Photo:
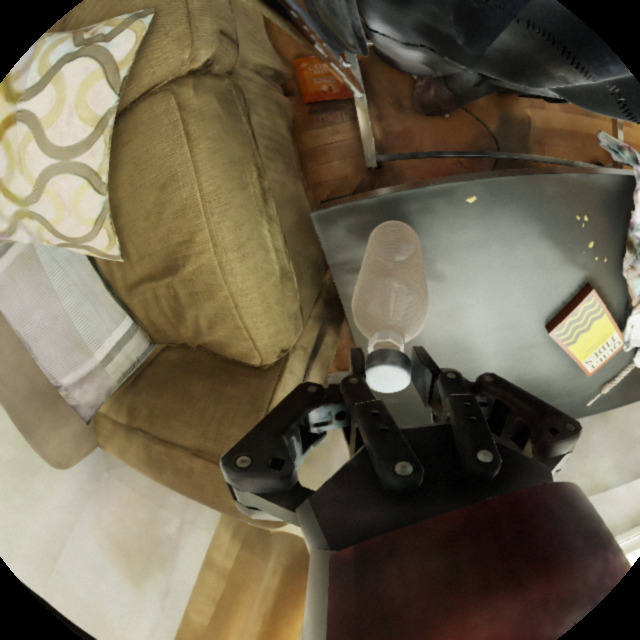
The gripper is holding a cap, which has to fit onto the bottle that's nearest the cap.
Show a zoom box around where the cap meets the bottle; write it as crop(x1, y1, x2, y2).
crop(330, 300, 430, 400)
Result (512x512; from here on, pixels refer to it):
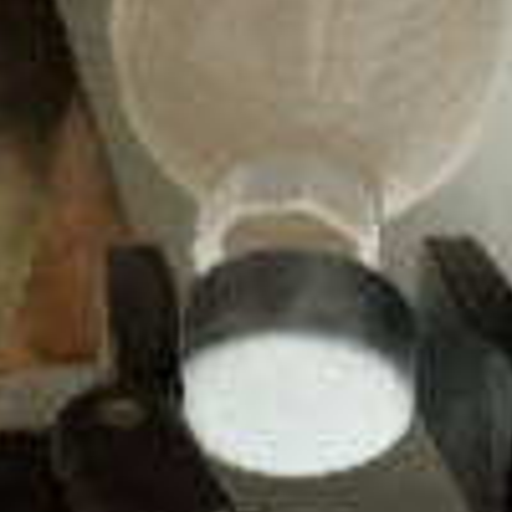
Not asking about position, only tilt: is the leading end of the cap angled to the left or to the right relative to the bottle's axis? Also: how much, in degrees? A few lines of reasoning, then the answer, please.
Leading end at (295, 326)
10 mm back along its center line: (288, 391)
If it were straight, that would be at (289, 387)
The difference has a component of 0.3 px to the left
At about 8.35 px/mm, that's 0.3 / 8.35 = 0.0 mm
Its back end leans asin(0.0 / 10) = 0° that way
Final answer: 0°
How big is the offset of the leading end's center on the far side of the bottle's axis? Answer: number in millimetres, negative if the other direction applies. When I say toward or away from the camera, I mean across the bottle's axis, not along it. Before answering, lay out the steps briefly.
Leading end at (295, 326), bottle at (285, 270)
Gap along the axis ≈ 9.9 mm
Pushed straight on, it lands at (300, 271)
Its miss has a component of 0.6 px nearer to the camera
Scale that way ≈ 5.61 px/mm
Offset = 0.6 / 5.61 = 0.1 mm
Final answer: -0.1
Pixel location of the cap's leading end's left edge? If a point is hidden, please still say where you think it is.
(175, 316)
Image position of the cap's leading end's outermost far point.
(287, 398)
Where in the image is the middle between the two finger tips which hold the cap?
(289, 312)
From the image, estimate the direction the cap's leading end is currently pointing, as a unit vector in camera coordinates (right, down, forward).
[0.24, -0.67, 0.71]
